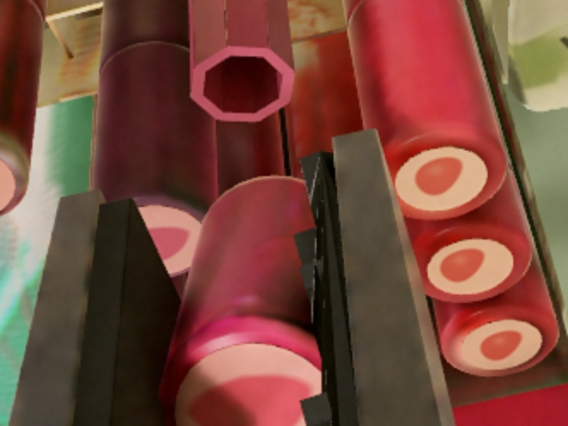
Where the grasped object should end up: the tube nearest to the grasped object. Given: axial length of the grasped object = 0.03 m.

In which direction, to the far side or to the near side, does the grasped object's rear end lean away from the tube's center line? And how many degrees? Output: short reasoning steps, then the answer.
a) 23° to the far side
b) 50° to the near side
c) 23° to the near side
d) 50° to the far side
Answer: If it were straight, the grasped object would be seen about 50° from end-on
It's seen about 27° from end-on
Its rear end leans 50 - 27 = 23° to the near side, so its leading end points to the far side
=> c

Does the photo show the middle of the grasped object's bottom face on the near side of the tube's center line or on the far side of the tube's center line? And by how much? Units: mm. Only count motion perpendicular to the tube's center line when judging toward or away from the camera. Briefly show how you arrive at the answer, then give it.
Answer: Leading end at [278, 248], tube at [242, 85]
Gap along the axis ≈ 25.0 mm
Pushed straight on, it lands at [263, 86]
Its miss has a component of 2.3 px to the far side
Scale that way ≈ 6.08 px/mm
Offset = 2.3 / 6.08 = 0.4 mm
=> 0.4 mm to the far side

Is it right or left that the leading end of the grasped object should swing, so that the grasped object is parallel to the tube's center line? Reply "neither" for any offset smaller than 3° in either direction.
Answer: Left
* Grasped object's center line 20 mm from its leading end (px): [265, 350]
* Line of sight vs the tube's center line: 43°
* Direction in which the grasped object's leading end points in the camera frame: [0.08, -0.29, 0.95]
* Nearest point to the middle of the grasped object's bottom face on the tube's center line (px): [253, 247]
